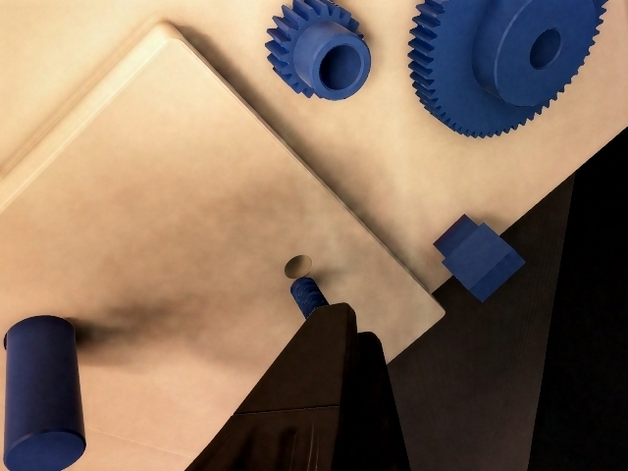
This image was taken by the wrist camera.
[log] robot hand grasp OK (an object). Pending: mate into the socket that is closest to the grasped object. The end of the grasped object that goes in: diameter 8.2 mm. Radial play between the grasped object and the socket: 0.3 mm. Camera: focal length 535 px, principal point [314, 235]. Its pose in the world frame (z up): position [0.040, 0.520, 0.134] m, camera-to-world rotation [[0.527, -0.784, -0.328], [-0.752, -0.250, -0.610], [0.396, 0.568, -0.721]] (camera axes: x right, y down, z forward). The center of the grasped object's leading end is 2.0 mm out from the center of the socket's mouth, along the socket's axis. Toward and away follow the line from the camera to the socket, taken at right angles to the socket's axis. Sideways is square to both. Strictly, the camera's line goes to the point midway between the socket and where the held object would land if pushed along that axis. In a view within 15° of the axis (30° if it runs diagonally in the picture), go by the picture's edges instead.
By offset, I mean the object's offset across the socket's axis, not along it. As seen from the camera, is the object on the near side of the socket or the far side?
far
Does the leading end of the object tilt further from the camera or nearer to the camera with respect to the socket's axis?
further
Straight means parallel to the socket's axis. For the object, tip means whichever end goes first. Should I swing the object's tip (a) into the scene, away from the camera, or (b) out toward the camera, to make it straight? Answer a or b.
b
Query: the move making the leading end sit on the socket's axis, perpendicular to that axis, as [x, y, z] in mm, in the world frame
[5.2, 4.1, 0.0]
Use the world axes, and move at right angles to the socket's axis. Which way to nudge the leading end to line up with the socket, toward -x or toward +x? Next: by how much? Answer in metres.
0.0052 m +x
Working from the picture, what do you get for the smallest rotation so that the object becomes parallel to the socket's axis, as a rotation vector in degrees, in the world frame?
[5, -4, 0]
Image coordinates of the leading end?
[302, 286]
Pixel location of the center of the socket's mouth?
[298, 267]
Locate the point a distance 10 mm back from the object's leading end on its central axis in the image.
[313, 305]
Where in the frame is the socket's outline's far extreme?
[303, 276]
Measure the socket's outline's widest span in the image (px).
30
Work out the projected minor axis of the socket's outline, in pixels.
20
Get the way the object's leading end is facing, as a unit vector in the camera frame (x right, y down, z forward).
[-0.36, -0.49, 0.80]
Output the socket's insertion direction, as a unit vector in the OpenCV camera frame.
[-0.40, -0.57, 0.72]
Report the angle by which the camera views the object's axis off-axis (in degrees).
41
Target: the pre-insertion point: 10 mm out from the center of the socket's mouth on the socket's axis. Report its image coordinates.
[311, 288]
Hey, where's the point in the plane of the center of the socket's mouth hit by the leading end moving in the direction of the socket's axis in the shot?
[300, 282]
